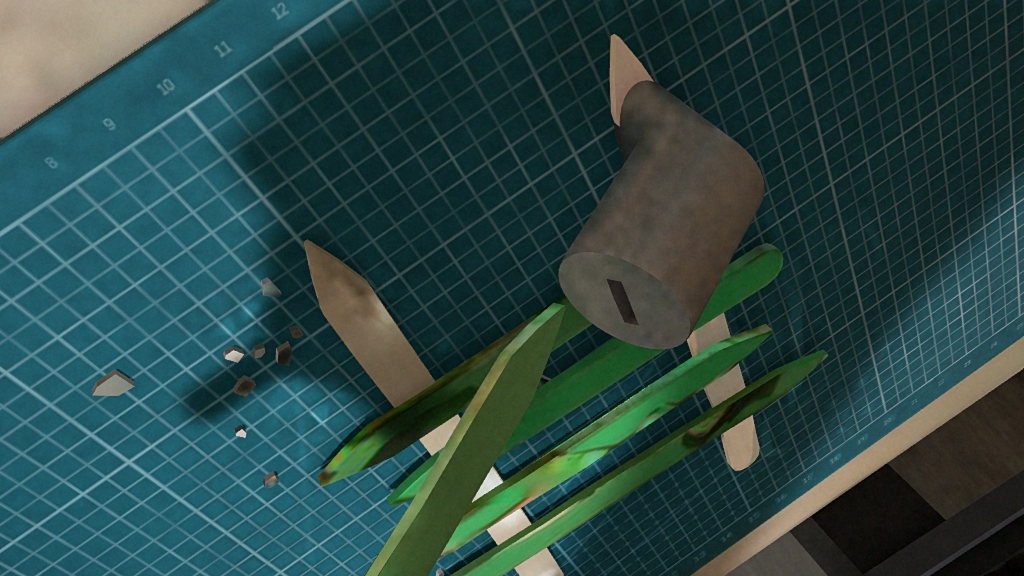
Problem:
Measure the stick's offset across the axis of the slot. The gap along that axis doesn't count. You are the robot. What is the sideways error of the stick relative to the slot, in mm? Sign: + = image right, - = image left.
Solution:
-8.3 mm
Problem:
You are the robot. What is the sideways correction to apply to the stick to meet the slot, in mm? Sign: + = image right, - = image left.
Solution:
+8.3 mm
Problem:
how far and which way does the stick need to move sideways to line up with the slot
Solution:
8.3 mm right
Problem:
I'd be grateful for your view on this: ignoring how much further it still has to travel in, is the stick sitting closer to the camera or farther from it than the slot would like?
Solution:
closer
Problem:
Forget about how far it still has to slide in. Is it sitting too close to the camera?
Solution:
Yes
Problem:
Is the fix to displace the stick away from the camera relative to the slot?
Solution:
Yes
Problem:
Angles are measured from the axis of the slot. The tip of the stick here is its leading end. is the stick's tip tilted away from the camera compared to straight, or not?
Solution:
yes
